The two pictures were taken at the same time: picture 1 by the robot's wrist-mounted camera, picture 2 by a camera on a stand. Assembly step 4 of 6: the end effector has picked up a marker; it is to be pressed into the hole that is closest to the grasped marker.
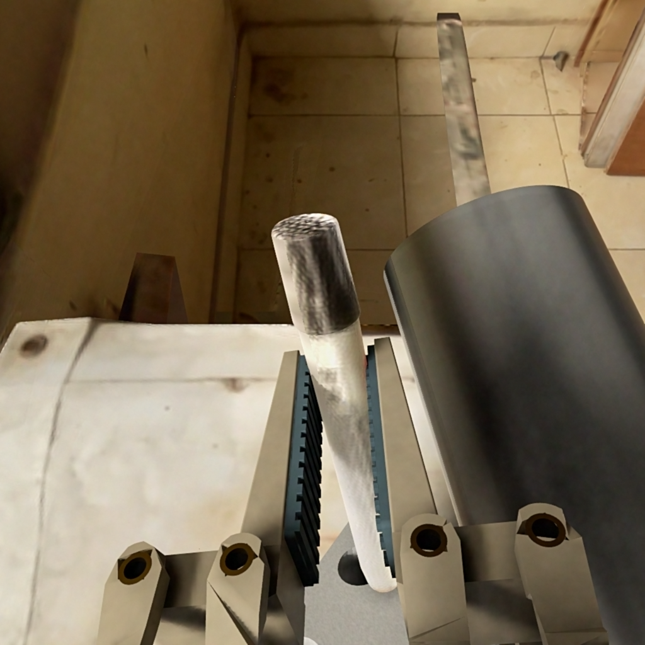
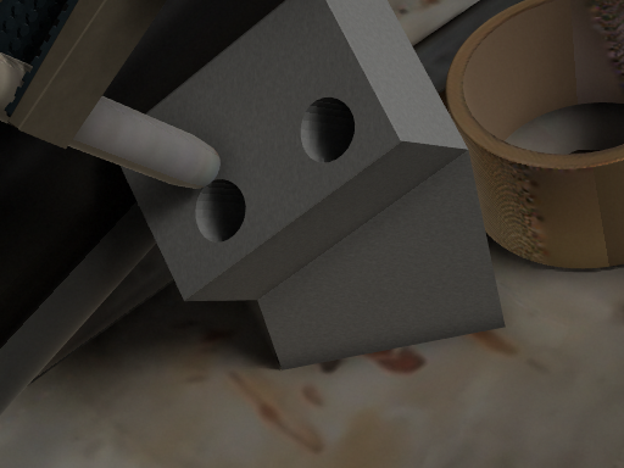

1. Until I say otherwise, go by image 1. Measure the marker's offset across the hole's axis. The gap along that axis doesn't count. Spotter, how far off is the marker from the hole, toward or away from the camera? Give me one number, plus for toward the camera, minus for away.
+10.1 mm

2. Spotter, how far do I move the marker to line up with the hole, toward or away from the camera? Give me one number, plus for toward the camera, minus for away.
-10.1 mm

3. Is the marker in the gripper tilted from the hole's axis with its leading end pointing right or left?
Right

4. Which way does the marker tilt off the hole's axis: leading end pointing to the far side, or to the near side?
Far side

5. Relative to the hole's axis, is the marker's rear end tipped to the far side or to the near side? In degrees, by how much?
Near side, 9°

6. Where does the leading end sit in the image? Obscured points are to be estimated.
(383,576)

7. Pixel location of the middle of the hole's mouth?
(359,565)

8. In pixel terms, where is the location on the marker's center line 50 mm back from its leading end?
(363,486)

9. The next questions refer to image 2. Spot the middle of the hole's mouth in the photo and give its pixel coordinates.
(220,211)

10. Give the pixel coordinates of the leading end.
(202,167)

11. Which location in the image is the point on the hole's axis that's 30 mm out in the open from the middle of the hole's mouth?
(156,207)

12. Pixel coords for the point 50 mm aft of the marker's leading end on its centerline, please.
(108,132)

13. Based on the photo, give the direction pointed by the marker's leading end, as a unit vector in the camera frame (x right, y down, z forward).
[0.45, 0.16, 0.88]

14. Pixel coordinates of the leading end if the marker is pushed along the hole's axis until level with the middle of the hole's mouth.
(210,168)

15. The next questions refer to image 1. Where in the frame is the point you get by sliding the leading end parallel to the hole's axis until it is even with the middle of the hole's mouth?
(385,583)

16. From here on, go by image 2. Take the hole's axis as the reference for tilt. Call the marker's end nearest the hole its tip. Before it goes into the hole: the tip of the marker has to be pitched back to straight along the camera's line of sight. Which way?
Toward the lens

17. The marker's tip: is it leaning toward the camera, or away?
away
